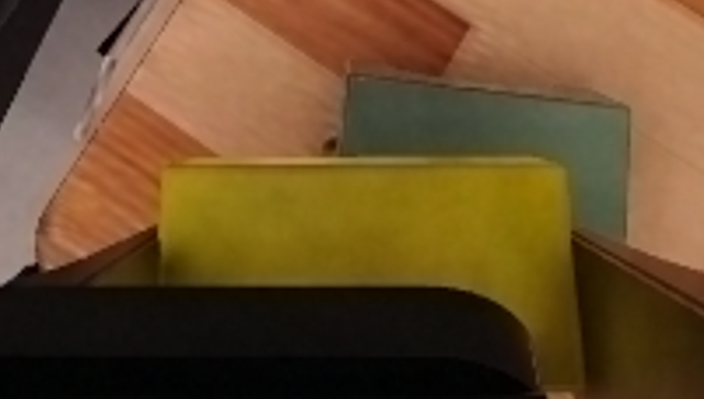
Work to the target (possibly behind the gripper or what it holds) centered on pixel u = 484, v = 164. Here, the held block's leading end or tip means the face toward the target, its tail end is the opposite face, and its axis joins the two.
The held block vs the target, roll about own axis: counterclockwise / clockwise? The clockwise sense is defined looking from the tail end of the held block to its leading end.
Counterclockwise
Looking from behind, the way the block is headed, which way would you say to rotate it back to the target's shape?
Clockwise.
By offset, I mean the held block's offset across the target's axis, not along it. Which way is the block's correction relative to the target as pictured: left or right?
Right
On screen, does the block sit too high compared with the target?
No
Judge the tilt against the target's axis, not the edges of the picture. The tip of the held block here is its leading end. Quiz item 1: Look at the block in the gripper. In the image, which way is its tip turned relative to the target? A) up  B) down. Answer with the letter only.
B
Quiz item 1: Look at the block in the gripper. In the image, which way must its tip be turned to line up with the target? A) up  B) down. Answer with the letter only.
A
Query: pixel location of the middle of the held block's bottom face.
(362, 248)
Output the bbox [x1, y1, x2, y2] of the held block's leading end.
[182, 155, 547, 346]
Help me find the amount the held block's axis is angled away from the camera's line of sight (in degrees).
6.8
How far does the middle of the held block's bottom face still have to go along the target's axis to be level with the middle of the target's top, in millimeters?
Unclear from nearly end-on: probably 20 to 42 mm. A side view would settle it.
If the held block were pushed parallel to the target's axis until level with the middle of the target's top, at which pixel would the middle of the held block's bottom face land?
(357, 197)
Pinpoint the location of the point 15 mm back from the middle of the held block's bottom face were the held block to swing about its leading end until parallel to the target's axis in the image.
(365, 278)
